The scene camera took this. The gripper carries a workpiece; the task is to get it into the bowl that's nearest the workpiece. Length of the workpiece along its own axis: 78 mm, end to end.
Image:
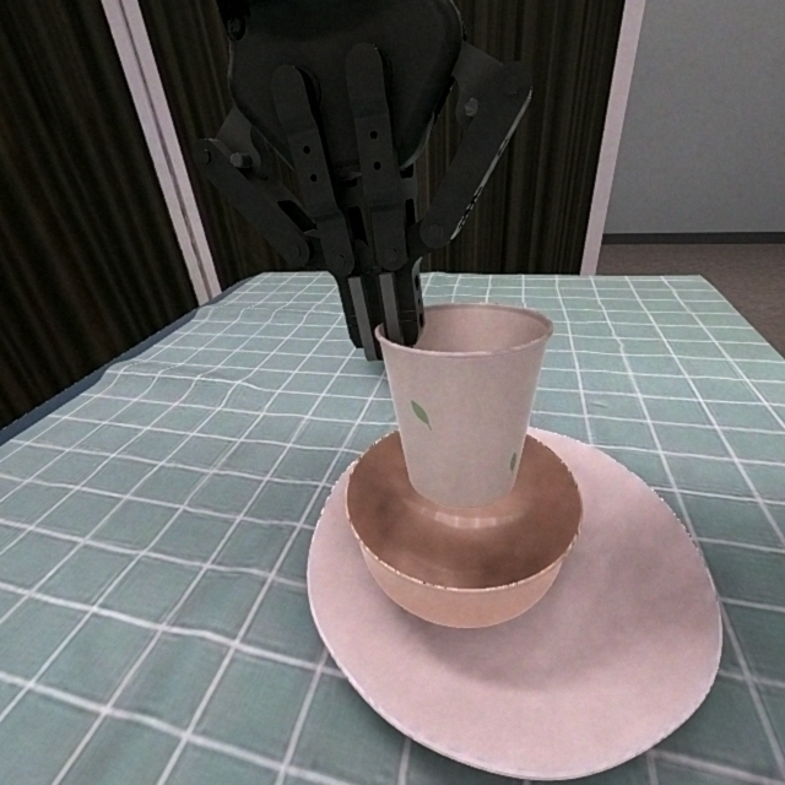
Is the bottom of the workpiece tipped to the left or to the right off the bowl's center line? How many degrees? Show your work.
Bottom at (461, 476)
50 mm back along its center line: (461, 384)
If it were straight, that would be at (463, 391)
The difference has a component of 1.6 px to the left
At about 2.31 px/mm, that's 1.6 / 2.31 = 0.7 mm
Its rear end leans asin(0.7 / 50) = 1° that way, so its bottom points to the right
Answer: 1° right
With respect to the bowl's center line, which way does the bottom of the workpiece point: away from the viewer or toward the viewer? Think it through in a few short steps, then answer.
Bottom at (461, 476)
50 mm back along its center line: (461, 384)
If it were straight, that would be at (463, 391)
The difference has a component of 8.0 px away from the viewer
At about 1.22 px/mm, that's 8.0 / 1.22 = 6.6 mm
Its rear end leans asin(6.6 / 50) = 8° that way, so its bottom points toward the viewer
Answer: toward
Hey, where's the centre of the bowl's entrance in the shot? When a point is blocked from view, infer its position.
(459, 485)
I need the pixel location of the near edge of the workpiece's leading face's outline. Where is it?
(460, 510)
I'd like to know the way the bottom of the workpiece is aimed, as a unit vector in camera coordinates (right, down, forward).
[0.06, 0.90, 0.42]
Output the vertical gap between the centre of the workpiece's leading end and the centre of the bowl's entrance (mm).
7.0
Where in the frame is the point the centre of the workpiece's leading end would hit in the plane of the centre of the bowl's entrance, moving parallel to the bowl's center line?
(460, 486)
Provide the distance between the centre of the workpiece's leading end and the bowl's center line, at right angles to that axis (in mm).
1.1
